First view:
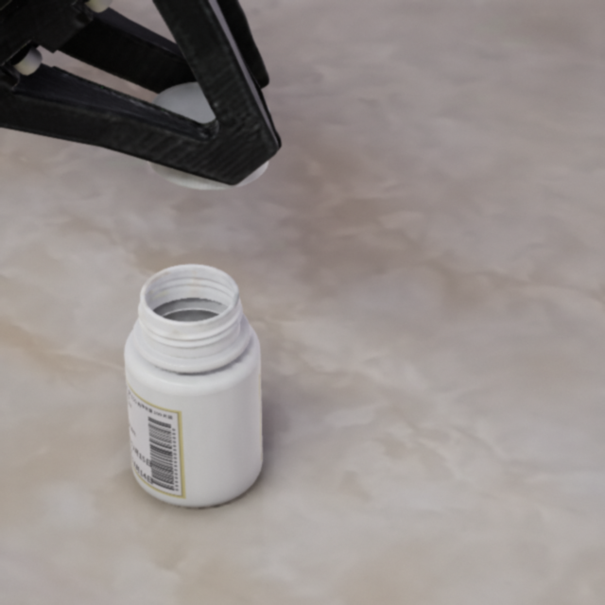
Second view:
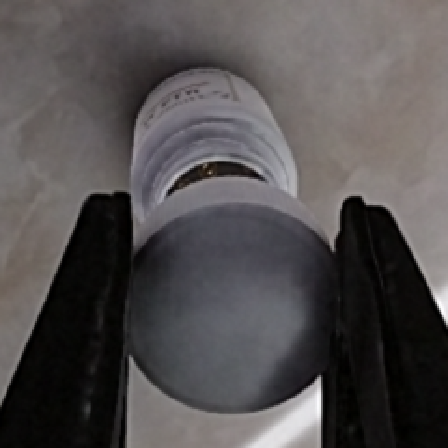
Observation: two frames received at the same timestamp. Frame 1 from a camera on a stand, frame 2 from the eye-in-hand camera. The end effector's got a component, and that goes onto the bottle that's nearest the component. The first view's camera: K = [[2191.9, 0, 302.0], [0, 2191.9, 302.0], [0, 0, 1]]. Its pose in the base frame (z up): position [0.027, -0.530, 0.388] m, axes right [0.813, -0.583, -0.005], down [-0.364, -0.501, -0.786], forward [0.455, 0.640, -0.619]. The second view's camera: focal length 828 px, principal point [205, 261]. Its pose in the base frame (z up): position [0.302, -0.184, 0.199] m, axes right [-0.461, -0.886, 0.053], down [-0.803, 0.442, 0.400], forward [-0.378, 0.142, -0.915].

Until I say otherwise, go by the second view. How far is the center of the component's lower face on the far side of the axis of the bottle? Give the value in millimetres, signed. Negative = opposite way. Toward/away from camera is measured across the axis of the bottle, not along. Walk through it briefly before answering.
The second view: leading end at [229, 278], bottle at [220, 218]
The first view: leading end at [207, 157], bottle at [189, 293]
Let g be the gap along the axis, d the offset away from the second view's camera, and s the offset to the right in the second view
s ≈ -0.4 mm
In the second view it looks 8.3 mm out along the axis: 0.36 g + 0.93 d = 8.3
In the first view it looks 31.7 mm out along the axis: 0.79 g - 0.16 d - 0.59 s = 31.7
Solving: g = 38.6 mm, d = -6.0 mm
Answer: -6.0
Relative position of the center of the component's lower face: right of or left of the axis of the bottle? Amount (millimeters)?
0.4 mm left
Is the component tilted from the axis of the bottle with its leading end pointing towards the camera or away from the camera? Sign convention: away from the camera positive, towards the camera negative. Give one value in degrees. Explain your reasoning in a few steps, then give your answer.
If it were straight, the component would be seen about 25° from end-on
It's seen about 21° from end-on
Its back end leans 25 - 21 = 4° towards the camera, so its leading end points away from the camera
Answer: 4
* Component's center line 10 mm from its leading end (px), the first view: [209, 121]
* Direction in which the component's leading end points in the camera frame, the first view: [-0.07, 0.81, 0.58]
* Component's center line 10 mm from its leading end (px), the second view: [233, 306]
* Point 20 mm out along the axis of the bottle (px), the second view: [228, 262]
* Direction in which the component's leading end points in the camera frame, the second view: [-0.02, -0.33, 0.94]
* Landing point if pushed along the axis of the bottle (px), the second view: [212, 188]
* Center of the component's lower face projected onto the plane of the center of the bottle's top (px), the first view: [212, 287]
